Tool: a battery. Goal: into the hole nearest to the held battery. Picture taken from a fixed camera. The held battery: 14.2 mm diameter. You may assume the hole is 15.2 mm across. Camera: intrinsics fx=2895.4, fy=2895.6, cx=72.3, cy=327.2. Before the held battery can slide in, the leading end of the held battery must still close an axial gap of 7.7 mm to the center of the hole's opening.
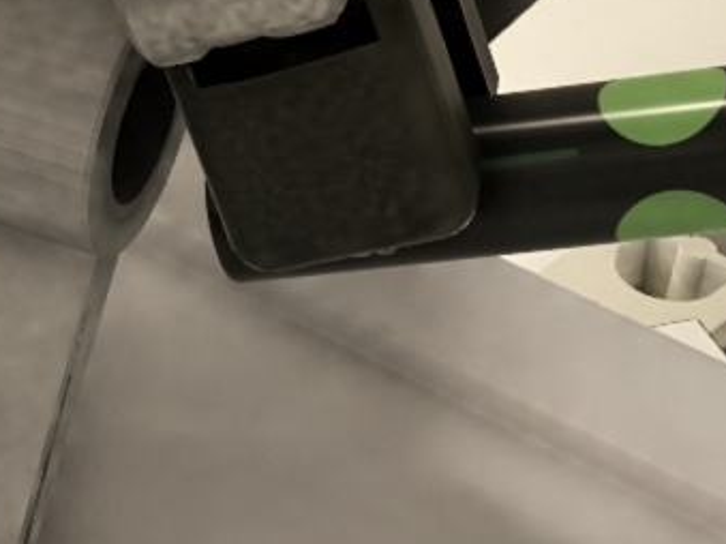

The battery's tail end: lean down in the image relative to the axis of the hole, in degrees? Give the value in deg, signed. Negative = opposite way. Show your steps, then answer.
Leading end at (223, 207)
30 mm back along its center line: (550, 169)
If it were straight, that would be at (537, 306)
The difference has a component of 135.4 px up in the image
At about 11.4 px/mm, that's 135.4 / 11.4 = 11.9 mm
Its tail end leans asin(11.9 / 30) = 23° that way, so its leading end points down in the image
So: -23
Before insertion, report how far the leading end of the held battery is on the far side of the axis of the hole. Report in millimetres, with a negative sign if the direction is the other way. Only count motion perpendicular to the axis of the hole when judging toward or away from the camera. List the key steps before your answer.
Leading end at (223, 207), hole at (146, 124)
Gap along the axis ≈ 7.7 mm
Pushed straight in, it lands at (145, 183)
Its miss has a component of 16.8 px away from the camera
Scale that way ≈ 3.16 px/mm
Offset = 16.8 / 3.16 = 5.3 mm
So: 5.3
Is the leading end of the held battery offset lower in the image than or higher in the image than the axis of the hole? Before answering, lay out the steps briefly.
Leading end at (223, 207), hole at (146, 124)
Gap along the axis ≈ 7.7 mm
Pushed straight in, it lands at (145, 183)
Its miss has a component of 55.9 px down in the image
Scale that way ≈ 11.01 px/mm
Offset = 55.9 / 11.01 = 5.1 mm
So: lower
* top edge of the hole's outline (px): (171, 43)
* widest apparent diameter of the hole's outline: 169 px
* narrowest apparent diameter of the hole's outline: 49 px
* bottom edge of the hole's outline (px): (121, 205)
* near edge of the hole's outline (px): (122, 116)
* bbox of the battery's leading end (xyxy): [200, 130, 245, 284]
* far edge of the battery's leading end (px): (244, 212)
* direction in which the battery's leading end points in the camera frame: [-0.94, 0.10, 0.32]
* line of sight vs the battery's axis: 74°
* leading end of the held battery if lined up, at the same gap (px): (225, 149)
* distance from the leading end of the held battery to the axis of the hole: 7.3 mm
